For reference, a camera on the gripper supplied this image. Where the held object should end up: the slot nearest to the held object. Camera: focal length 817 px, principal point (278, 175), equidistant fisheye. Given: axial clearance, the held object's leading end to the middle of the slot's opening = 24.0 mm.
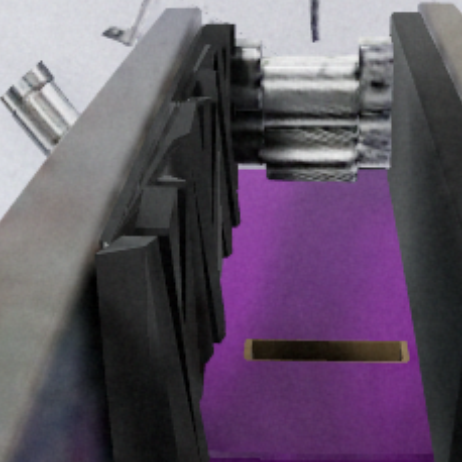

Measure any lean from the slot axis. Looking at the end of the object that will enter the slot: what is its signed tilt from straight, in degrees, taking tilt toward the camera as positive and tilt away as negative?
-5.7°
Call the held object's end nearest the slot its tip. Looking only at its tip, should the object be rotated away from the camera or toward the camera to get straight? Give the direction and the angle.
Toward the camera, 5.7°
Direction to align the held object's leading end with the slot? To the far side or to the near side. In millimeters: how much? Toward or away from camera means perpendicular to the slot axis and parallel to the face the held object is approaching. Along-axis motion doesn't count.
2.0 mm to the far side
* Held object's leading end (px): (312, 178)
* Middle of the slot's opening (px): (326, 350)
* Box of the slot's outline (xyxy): [249, 339, 403, 361]
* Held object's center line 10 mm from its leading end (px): (311, 93)
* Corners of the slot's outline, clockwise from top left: (252, 339), (400, 341), (403, 361), (249, 359)
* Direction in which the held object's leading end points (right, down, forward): [0.03, 0.88, 0.48]
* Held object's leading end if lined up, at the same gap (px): (330, 172)
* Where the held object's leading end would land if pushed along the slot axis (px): (309, 359)
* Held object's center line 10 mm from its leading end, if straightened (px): (312, 90)
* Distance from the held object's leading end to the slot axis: 2.8 mm
